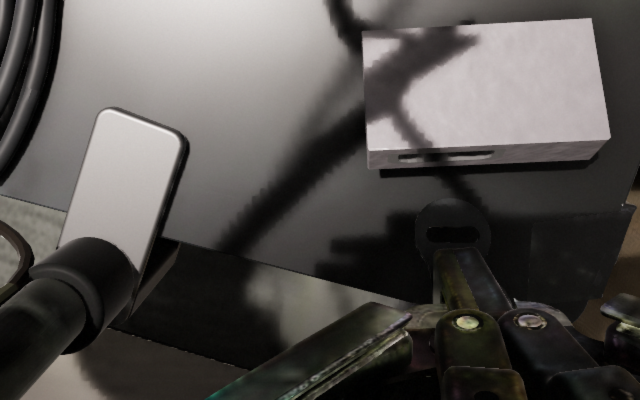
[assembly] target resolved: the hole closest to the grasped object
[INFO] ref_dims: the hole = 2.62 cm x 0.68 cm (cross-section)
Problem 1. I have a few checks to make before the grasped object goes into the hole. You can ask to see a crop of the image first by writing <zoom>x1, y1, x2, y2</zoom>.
<zoom>350, 90, 530, 270</zoom>
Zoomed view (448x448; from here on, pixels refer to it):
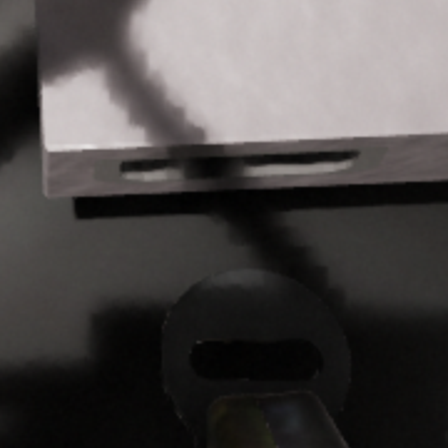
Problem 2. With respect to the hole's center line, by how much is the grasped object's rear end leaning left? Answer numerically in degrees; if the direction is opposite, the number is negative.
0.5
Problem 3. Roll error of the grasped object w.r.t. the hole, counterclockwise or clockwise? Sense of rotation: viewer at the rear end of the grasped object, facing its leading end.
Clockwise
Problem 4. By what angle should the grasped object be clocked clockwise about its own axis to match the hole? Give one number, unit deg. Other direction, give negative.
-8.5
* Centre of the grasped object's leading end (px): (246, 268)
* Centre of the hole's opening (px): (237, 166)
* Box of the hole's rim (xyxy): [119, 150, 357, 180]
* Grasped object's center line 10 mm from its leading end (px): (253, 355)
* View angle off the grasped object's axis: 72.6°
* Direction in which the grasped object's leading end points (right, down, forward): [-0.01, -0.95, 0.30]
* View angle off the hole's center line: 70.0°
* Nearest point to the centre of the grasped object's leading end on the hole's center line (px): (245, 262)
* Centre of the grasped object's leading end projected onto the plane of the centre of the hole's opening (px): (238, 173)
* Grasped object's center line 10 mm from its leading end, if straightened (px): (254, 355)
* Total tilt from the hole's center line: 1.0°
